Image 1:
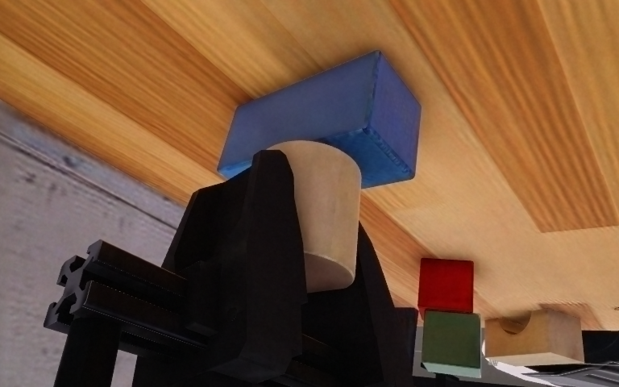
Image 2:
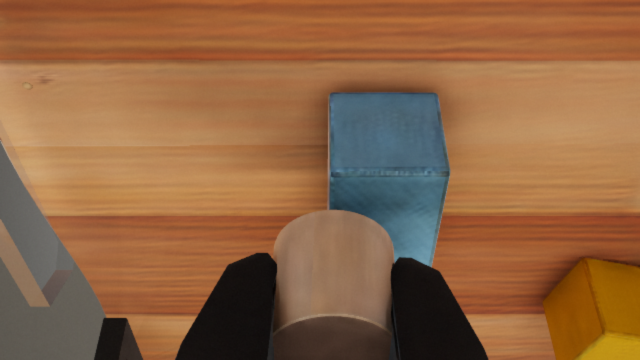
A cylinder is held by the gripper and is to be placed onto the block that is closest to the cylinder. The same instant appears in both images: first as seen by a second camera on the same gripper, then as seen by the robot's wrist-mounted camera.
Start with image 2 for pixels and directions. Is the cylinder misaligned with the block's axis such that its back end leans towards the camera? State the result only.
Yes
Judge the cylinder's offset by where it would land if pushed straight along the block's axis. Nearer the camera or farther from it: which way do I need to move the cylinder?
Farther from it.
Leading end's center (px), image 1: (308,172)
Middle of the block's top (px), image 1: (308,176)
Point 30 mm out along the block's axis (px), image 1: (290,265)
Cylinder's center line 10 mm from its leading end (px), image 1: (304,203)
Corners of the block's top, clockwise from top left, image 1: (213,172), (366,127), (416,181), (269,209)
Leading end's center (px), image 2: (333,250)
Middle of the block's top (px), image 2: (382,250)
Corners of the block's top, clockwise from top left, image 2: (328,172), (452,172), (424,310), (327,311)
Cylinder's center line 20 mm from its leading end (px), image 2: (332,317)
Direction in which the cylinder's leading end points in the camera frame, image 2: [0.02, -0.68, 0.74]
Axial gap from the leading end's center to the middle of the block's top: 9 mm
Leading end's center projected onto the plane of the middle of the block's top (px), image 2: (333,221)
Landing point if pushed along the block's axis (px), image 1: (314,145)
